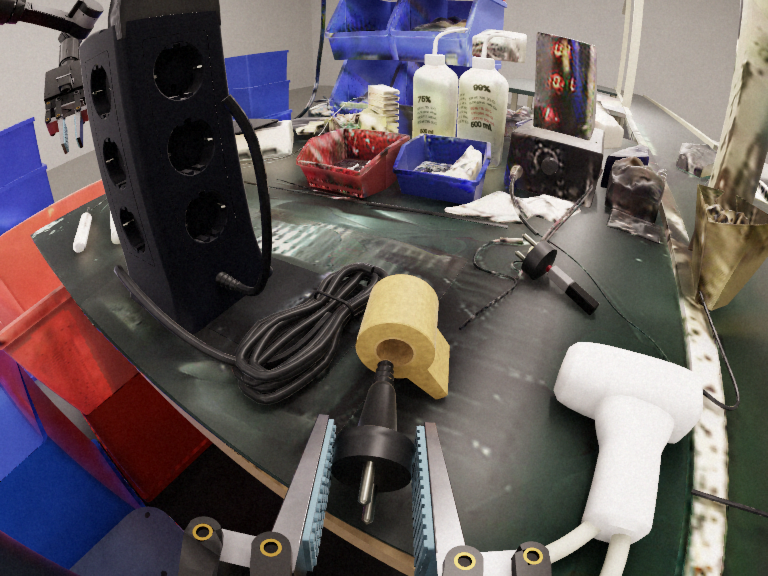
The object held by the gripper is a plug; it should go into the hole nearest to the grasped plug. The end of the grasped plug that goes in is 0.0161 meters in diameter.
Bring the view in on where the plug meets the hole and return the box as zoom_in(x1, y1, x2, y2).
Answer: zoom_in(300, 330, 440, 470)
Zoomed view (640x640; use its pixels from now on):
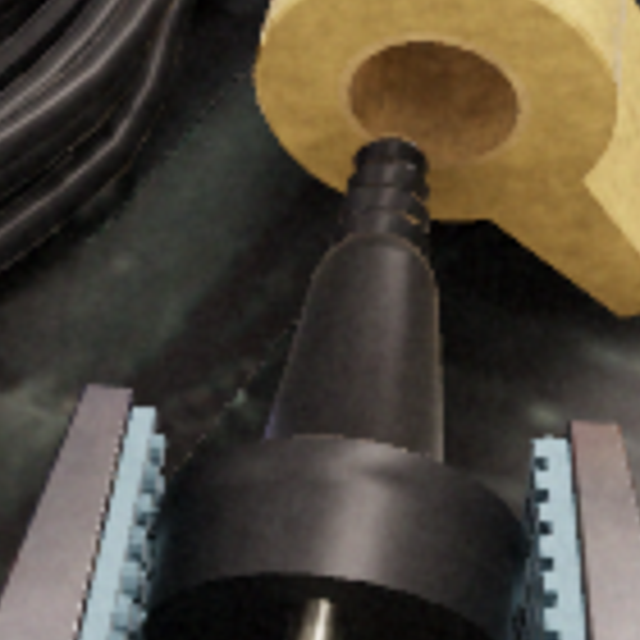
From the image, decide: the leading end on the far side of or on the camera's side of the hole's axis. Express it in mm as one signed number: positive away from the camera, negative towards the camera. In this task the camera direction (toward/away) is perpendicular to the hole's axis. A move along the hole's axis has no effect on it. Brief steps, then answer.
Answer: Leading end at (393, 146), hole at (433, 103)
Gap along the axis ≈ 1.9 mm
Pushed straight in, it lands at (396, 134)
Its miss has a component of 37.1 px away from the camera
Scale that way ≈ 6.12 px/mm
Offset = 37.1 / 6.12 = 6.1 mm
Answer: 6.1
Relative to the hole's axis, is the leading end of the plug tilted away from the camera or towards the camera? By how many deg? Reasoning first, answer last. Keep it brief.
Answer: Leading end at (393, 146)
50 mm back along its center line: (343, 525)
If it were straight, that would be at (313, 533)
The difference has a component of 12.6 px towards the camera
At about 5.15 px/mm, that's 12.6 / 5.15 = 2.4 mm
Its back end leans asin(2.4 / 50) = 3° that way, so its leading end points away from the camera
Answer: 3° away
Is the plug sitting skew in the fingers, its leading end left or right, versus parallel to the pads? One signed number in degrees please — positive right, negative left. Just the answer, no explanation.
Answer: 3
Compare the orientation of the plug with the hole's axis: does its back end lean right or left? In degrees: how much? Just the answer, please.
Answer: 3° right
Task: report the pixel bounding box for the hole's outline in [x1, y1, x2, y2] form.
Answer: [348, 41, 519, 161]
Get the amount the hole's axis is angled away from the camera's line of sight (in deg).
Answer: 46
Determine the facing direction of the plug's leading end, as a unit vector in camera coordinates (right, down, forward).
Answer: [0.10, -0.56, 0.83]
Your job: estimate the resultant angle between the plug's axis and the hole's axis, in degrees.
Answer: 4
